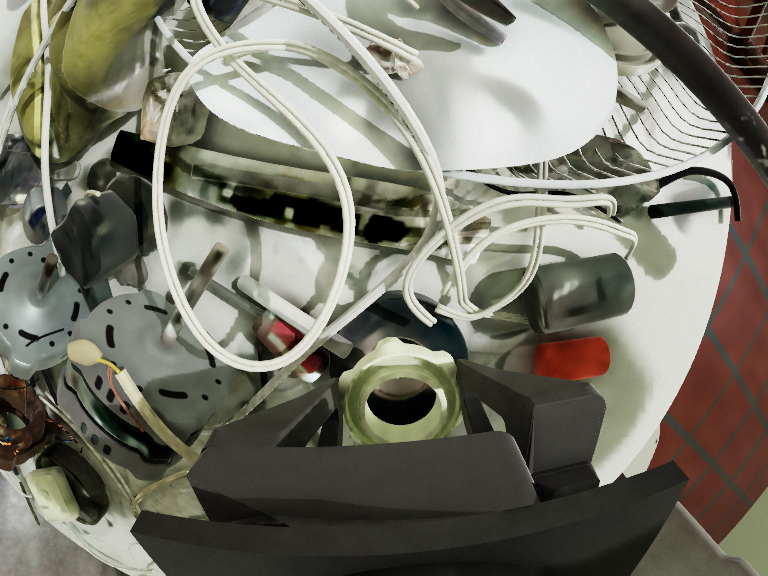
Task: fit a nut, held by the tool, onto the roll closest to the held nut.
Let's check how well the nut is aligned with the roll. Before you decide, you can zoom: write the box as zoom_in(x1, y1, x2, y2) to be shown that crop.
zoom_in(270, 240, 520, 490)
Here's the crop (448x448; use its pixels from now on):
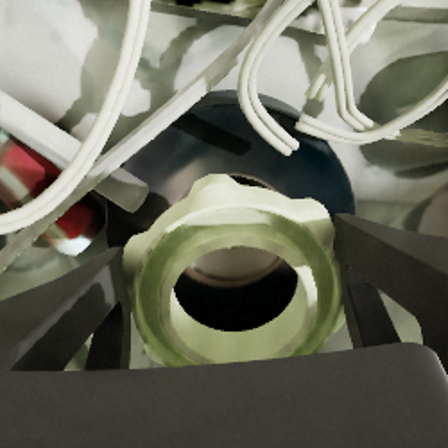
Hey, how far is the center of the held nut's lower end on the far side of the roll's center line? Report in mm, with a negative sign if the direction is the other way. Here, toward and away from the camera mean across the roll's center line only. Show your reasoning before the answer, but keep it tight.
Leading end at [235, 278], roll at [232, 228]
Gap along the axis ≈ 42.8 mm
Pushed straight on, it lands at [229, 212]
Its miss has a component of 16.3 px closer to the camera
Scale that way ≈ 3.05 px/mm
Offset = 16.3 / 3.05 = 5.3 mm
Answer: -5.3
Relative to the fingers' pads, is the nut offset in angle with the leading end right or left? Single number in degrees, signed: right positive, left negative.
0
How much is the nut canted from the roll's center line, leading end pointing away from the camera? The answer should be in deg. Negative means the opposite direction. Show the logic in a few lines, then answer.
If it were straight, the nut would be seen about 28° from end-on
It's seen about 28° from end-on
Its rear end leans 28 - 28 = 0°
Answer: 0
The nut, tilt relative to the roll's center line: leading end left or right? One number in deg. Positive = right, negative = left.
0
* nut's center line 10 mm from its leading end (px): [237, 298]
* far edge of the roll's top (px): [241, 336]
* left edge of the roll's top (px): [105, 238]
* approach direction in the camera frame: [0.00, -0.19, 0.98]
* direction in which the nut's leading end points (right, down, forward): [0.00, -0.20, 0.98]
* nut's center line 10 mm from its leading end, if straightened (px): [237, 298]
